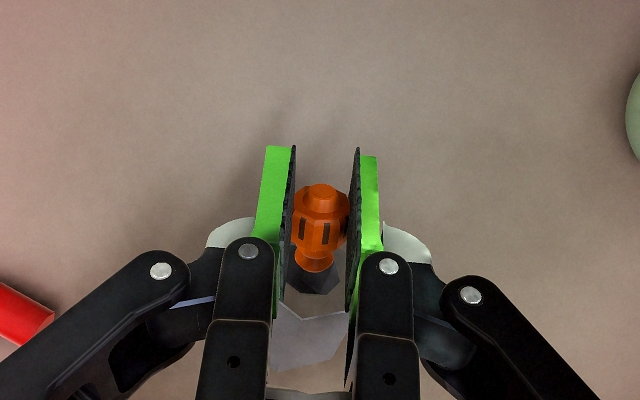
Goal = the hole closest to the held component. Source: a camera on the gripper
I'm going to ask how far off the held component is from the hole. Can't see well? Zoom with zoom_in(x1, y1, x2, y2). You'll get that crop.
zoom_in(220, 170, 390, 340)
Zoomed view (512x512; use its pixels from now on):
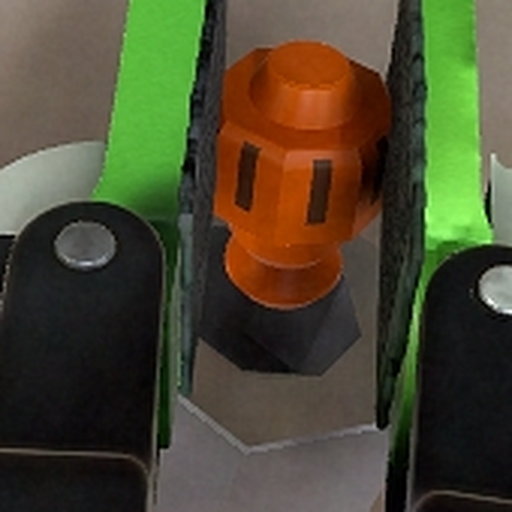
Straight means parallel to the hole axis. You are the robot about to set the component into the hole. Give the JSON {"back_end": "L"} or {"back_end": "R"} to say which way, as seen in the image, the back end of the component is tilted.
{"back_end": "L"}
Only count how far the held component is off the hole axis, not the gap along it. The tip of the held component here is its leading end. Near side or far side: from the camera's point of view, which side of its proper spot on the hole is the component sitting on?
Near side
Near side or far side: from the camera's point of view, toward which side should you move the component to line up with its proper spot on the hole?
Far side
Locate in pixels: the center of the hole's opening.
(264, 298)
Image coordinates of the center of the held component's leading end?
(281, 279)
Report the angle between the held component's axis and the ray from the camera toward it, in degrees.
47
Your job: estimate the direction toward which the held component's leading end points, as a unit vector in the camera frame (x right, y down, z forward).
[-0.10, 0.80, 0.59]
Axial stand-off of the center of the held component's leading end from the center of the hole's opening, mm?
6.6 mm
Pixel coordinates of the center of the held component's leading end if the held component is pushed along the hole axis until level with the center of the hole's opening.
(263, 318)
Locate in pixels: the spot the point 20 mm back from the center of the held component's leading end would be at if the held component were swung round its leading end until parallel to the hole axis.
(340, 149)
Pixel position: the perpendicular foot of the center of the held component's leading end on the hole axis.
(282, 259)
